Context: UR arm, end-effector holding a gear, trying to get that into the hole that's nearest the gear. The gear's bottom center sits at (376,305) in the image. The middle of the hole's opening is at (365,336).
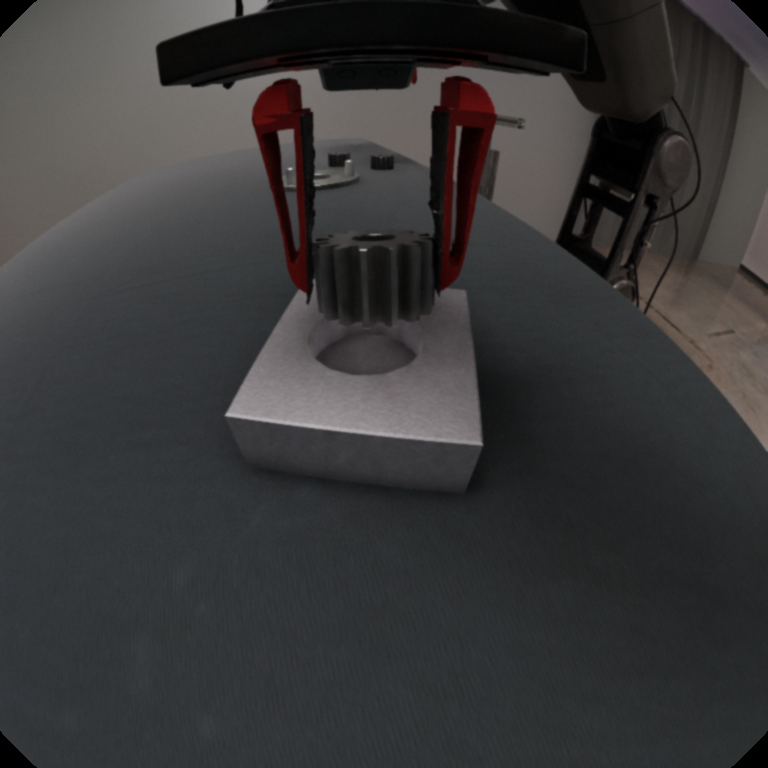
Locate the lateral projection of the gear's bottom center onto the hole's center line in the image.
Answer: (365,307)

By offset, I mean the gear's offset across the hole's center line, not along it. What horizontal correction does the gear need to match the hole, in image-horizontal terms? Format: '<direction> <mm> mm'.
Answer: left 4.0 mm

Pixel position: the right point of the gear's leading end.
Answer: (433,304)

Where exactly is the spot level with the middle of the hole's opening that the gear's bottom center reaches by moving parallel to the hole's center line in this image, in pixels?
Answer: (376,334)

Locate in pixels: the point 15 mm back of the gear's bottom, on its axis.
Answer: (374,266)

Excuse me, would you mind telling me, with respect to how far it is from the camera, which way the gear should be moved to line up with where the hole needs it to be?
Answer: Nearer the camera

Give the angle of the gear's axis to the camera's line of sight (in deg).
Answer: 69.6

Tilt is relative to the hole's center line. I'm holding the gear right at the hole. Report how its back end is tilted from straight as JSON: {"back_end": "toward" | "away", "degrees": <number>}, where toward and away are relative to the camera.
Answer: {"back_end": "away", "degrees": 10.8}

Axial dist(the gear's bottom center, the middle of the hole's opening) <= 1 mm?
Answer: no

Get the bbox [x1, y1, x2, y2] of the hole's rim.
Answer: [308, 305, 423, 374]

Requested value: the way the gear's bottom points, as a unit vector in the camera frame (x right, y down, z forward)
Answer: [0.03, 0.84, 0.54]

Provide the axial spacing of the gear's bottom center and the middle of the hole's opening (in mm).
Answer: 12.9
